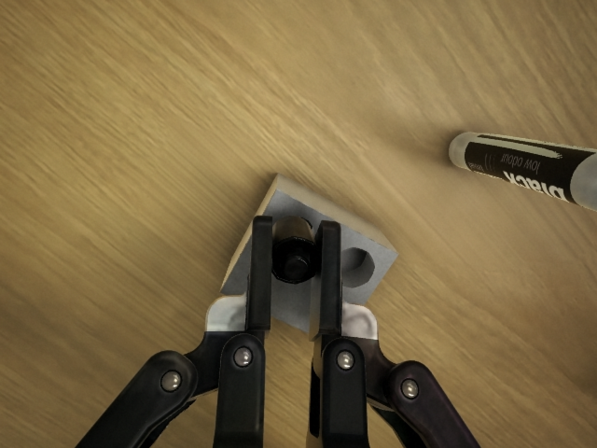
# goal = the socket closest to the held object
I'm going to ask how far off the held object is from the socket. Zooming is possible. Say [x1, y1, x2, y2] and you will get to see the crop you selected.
[240, 180, 350, 290]
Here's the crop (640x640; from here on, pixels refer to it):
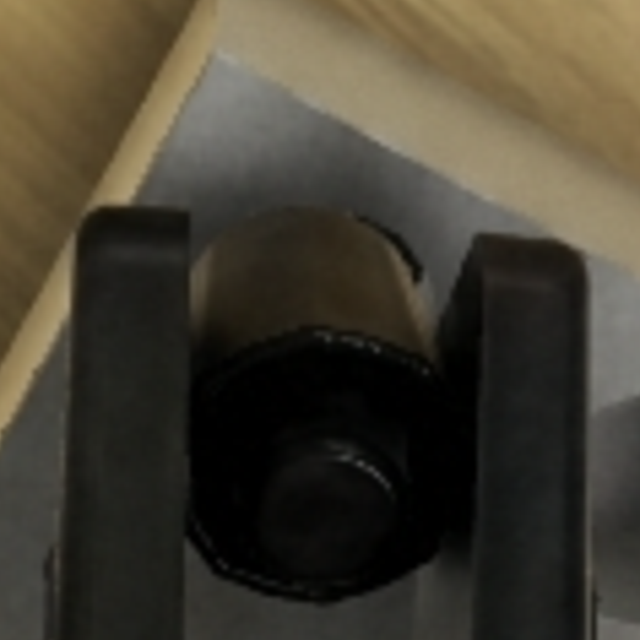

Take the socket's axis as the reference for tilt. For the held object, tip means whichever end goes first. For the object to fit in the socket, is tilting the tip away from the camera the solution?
Yes
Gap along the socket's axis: 7.3 mm
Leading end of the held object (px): (299, 313)
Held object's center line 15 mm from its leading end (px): (311, 413)

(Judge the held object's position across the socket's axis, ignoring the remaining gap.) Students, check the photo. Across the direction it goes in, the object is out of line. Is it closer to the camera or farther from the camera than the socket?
Closer

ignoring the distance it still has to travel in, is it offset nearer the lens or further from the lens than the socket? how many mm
nearer the lens, 4.0 mm
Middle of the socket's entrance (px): (309, 332)
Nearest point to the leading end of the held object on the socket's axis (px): (311, 368)
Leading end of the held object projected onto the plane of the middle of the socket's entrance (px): (297, 280)
